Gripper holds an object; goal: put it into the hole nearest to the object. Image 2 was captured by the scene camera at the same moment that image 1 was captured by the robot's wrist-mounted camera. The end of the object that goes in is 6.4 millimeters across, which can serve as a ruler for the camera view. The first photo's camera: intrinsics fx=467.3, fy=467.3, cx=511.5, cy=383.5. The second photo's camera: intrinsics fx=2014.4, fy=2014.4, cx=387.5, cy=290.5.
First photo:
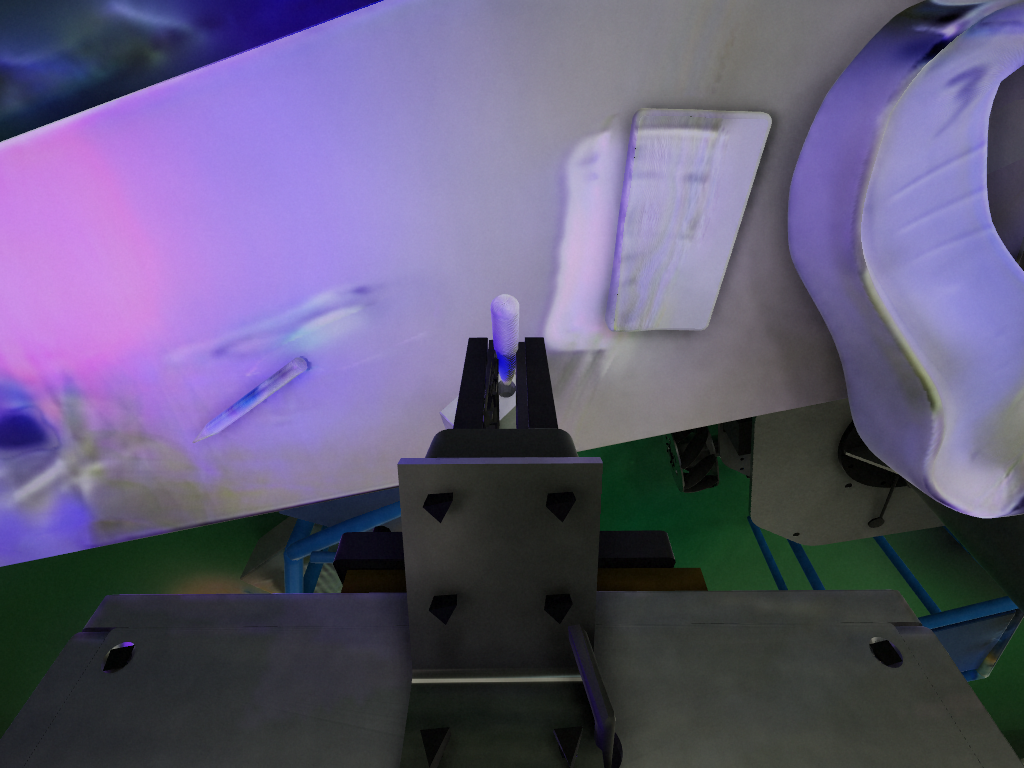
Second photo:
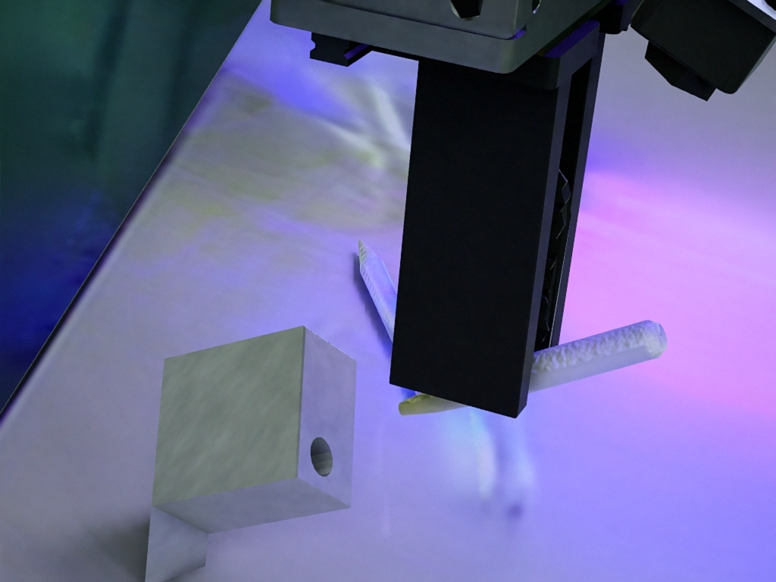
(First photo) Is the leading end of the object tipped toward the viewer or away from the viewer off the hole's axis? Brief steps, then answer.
Leading end at [507, 382]
50 mm back along its center line: [505, 324]
If it were straight, that would be at [508, 317]
The difference has a component of 7.7 px toward the viewer
At about 2.88 px/mm, that's 7.7 / 2.88 = 2.7 mm
Its tail end leans asin(2.7 / 50) = 3° that way, so its leading end points away from the viewer
Answer: away

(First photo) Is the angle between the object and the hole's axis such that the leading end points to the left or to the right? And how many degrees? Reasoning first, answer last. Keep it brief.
Leading end at [507, 382]
50 mm back along its center line: [505, 324]
If it were straight, that would be at [508, 317]
The difference has a component of 2.2 px to the left
At about 3.31 px/mm, that's 2.2 / 3.31 = 0.7 mm
Its tail end leans asin(0.7 / 50) = 1° that way, so its leading end points to the right
Answer: 1° right

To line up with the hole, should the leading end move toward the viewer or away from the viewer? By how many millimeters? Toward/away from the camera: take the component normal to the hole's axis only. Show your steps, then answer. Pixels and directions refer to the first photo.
The first photo: leading end at [507, 382], hole at [506, 388]
The second photo: leading end at [400, 409], hole at [321, 456]
Let g be the gap along the axis, d the offset away from the first photo's camera, and s the offset to the right in the first photo
s ≈ 0.5 mm
In the first photo it looks 2.5 mm out along the axis: 0.38 g + 0.92 d = 2.5
In the second photo it looks 18.9 mm out along the axis: 0.85 g + 0.17 d - 0.5 s = 18.9
Solving: g = 24.0 mm, d = -7.2 mm
Answer: 7.2 mm away

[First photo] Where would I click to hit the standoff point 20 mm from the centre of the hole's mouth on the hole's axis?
[506, 369]

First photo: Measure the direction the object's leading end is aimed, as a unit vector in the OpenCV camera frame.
[0.00, 0.34, 0.94]

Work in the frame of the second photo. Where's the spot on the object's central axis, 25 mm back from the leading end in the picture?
[498, 382]

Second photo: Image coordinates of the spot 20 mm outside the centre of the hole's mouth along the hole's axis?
[397, 441]

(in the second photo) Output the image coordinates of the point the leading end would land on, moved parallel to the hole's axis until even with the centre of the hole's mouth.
[309, 429]

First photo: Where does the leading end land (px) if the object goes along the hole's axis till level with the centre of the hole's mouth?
[506, 403]

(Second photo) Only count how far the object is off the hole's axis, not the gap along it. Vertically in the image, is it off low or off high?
High

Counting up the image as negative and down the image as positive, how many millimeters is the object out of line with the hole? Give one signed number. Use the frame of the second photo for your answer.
-6.7 mm
